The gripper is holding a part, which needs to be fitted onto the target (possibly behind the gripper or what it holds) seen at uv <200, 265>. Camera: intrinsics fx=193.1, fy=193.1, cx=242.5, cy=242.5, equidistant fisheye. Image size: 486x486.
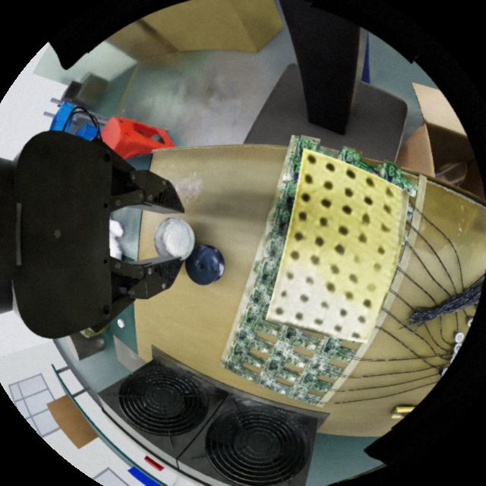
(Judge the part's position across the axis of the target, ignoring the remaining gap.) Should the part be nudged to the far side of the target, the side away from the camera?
No
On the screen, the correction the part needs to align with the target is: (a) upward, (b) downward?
(b) downward
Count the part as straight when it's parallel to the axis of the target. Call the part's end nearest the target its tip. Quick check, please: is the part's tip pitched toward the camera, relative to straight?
No
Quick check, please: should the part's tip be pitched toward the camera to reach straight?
Yes
